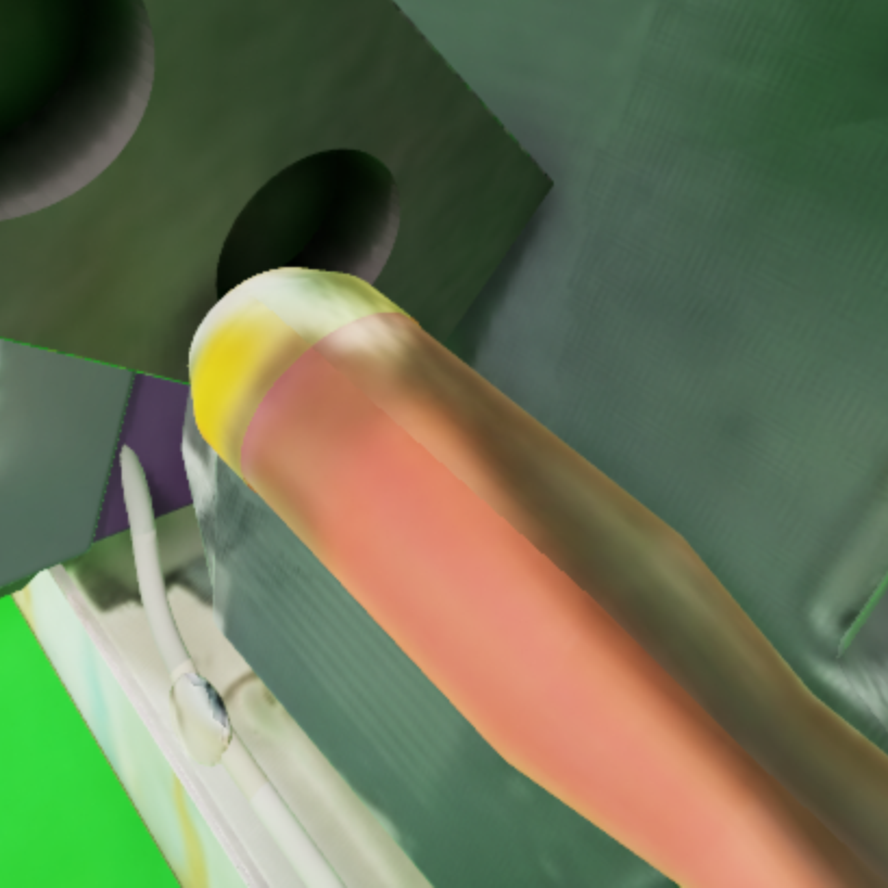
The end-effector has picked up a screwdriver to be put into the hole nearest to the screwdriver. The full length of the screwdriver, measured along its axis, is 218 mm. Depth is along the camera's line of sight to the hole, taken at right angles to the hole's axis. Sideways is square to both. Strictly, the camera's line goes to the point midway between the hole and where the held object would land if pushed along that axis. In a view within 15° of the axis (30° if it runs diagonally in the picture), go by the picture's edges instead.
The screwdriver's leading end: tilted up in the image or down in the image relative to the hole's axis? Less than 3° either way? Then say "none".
none

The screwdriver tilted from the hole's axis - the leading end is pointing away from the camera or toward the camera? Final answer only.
toward
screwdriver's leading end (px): (258,330)
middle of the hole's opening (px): (316,249)
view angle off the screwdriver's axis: 56°
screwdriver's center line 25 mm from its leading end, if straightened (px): (384,445)
